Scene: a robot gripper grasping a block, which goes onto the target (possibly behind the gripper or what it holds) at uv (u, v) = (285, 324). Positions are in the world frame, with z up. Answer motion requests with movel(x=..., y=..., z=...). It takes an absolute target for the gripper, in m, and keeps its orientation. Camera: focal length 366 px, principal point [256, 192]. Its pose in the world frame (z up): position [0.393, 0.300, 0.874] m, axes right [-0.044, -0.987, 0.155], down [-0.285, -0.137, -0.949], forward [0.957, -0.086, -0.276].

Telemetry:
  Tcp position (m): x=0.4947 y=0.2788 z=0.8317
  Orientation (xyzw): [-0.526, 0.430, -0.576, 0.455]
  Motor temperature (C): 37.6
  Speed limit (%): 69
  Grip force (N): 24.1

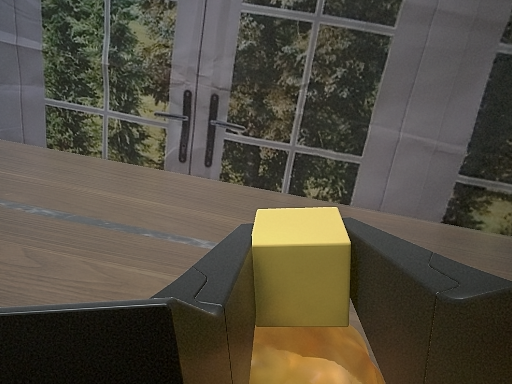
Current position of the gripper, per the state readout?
x=0.4947 y=0.2788 z=0.8317

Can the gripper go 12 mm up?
movel(x=0.4947, y=0.2788, z=0.8437)

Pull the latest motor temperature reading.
37.6 C
